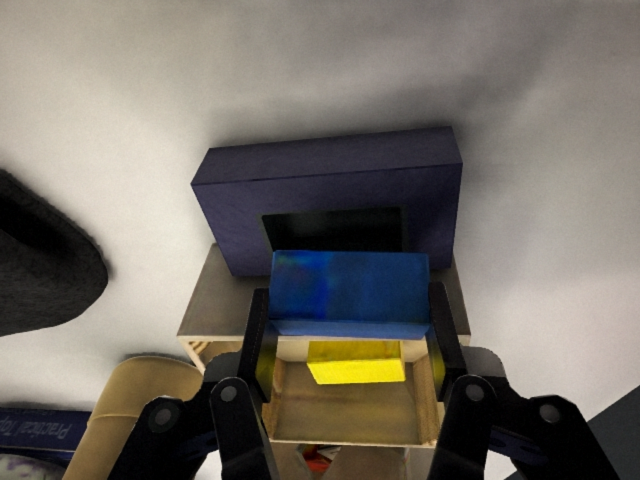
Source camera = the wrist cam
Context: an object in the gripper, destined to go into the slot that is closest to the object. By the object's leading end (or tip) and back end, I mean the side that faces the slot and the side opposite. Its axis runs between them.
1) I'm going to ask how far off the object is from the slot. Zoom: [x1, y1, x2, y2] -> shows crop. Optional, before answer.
[210, 130, 500, 420]
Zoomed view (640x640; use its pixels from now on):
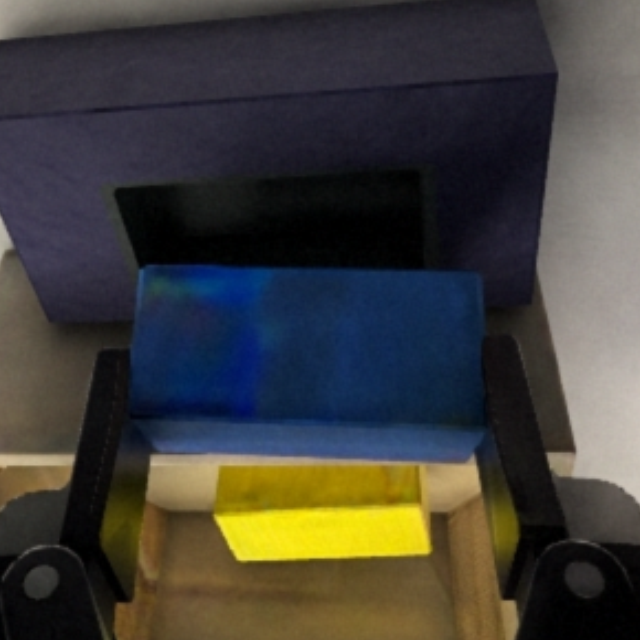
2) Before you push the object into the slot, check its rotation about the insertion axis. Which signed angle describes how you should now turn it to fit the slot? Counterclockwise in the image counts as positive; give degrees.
+4°
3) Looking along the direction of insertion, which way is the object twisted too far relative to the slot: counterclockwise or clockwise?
clockwise
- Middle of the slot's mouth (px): [273, 234]
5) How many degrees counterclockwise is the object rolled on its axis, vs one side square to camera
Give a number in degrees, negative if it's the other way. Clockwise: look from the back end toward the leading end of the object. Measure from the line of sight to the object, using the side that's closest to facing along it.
2
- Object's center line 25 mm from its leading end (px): [306, 428]
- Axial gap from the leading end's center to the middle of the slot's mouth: 16 mm
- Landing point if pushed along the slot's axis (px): [312, 236]
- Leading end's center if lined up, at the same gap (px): [268, 293]
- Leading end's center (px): [310, 295]
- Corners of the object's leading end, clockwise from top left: [139, 262], [483, 268], [461, 324], [168, 317]
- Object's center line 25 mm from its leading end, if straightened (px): [306, 405]
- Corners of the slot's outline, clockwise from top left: [111, 187], [425, 168], [425, 278], [145, 290]
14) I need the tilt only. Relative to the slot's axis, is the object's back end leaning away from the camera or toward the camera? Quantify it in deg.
Away, 22°
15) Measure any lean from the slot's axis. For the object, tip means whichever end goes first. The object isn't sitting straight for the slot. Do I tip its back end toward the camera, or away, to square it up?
Toward
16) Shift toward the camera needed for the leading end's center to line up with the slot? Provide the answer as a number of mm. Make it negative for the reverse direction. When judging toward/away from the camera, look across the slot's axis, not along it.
0
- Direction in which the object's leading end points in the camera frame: [0.06, -0.91, 0.41]
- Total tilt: 22°
